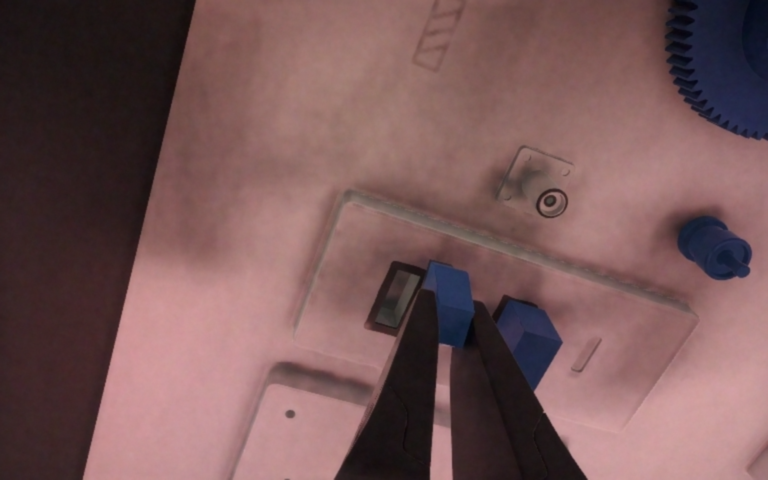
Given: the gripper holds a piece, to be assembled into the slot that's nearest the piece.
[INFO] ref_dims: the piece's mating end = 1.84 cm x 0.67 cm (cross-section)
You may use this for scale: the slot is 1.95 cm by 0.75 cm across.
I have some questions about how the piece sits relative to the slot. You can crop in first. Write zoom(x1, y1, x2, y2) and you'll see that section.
zoom(330, 190, 520, 380)
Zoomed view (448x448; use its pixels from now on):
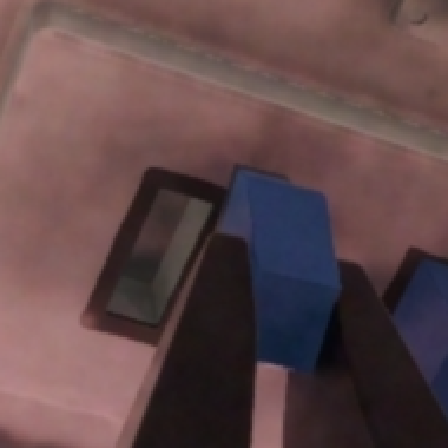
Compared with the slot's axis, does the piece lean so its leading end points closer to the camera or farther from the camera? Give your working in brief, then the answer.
If it were straight, the piece would be seen about 32° from end-on
It's seen about 22° from end-on
Its tail end leans 32 - 22 = 10° closer to the camera, so its leading end points farther from the camera
Answer: Farther
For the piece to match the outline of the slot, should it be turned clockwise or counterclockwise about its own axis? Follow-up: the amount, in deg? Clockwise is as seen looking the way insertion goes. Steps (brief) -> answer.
Across its leading end, its midline runs from (213, 234) to (265, 246)
Matched to the slot, that would run from (214, 232) to (264, 248)
So it's rolled about 5° counterclockwise
Answer: Clockwise, 5°
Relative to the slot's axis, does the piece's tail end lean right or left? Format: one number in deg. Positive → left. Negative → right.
-5
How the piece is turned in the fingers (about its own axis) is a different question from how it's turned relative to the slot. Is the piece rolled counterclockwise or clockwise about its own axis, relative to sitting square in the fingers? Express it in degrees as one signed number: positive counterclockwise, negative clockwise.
-1
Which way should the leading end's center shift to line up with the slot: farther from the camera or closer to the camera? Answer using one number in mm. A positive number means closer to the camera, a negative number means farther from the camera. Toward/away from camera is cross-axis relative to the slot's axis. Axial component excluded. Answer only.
-3.1
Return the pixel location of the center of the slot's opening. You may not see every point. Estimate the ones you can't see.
(158, 260)
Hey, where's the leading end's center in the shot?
(239, 240)
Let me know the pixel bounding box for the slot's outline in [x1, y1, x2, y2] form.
[103, 186, 216, 329]
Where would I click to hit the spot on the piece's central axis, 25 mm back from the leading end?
(284, 319)
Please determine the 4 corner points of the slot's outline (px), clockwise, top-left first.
(159, 186), (216, 204), (158, 329), (103, 313)
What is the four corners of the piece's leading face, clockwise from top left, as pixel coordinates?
(235, 163), (287, 176), (243, 316), (192, 304)
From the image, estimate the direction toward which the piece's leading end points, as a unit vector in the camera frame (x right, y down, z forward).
[-0.11, -0.24, 0.96]
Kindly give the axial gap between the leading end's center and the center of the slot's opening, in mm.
4.3 mm
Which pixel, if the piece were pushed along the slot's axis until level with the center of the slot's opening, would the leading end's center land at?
(234, 222)
